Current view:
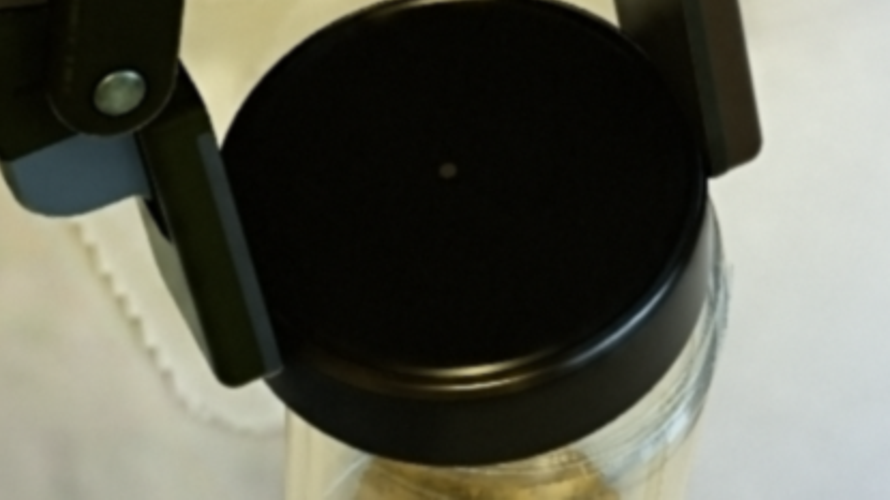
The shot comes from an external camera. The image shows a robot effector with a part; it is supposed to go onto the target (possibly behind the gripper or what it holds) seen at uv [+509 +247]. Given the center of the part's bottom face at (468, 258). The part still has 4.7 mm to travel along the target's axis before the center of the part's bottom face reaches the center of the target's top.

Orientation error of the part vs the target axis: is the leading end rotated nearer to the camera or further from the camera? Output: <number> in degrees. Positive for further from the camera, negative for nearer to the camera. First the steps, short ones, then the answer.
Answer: If it were straight, the part would be seen about 26° from end-on
It's seen about 33° from end-on
Its top leans 33 - 26 = 7° further from the camera, so its leading end points nearer to the camera
=> -7

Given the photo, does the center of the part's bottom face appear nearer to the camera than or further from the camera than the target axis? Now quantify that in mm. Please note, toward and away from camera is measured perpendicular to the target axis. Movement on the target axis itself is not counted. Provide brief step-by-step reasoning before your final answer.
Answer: Leading end at (468, 258), target at (509, 247)
Gap along the axis ≈ 4.7 mm
Pushed straight on, it lands at (468, 278)
Its miss has a component of 32.6 px nearer to the camera
Scale that way ≈ 8.67 px/mm
Offset = 32.6 / 8.67 = 3.8 mm
=> 3.8 mm nearer

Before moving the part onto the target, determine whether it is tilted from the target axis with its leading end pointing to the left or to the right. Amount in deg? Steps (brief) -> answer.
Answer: Leading end at (468, 258)
10 mm back along its center line: (460, 204)
If it were straight, that would be at (470, 215)
The difference has a component of 10.5 px to the left
At about 9.91 px/mm, that's 10.5 / 9.91 = 1.1 mm
Its top leans asin(1.1 / 10) = 6° that way, so its leading end points to the right
=> 6° right

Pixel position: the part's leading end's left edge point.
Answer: (227, 261)

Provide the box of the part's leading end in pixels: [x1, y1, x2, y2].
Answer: [228, 62, 712, 469]

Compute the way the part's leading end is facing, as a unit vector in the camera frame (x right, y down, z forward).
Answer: [0.07, 0.59, 0.81]
